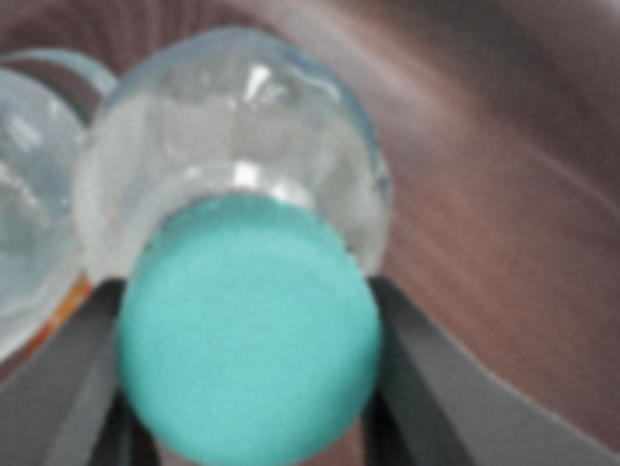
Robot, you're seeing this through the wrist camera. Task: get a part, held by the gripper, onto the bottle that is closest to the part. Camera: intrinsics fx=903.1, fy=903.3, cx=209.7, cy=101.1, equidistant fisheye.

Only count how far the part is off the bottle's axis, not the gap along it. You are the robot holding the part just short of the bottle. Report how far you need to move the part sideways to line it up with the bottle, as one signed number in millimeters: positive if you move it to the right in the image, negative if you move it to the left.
-2.3 mm

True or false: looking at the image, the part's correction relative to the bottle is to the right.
False

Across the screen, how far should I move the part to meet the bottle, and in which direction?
2.3 mm to the left

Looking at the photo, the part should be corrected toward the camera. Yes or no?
Yes

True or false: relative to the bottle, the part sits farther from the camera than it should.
True

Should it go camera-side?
Yes.
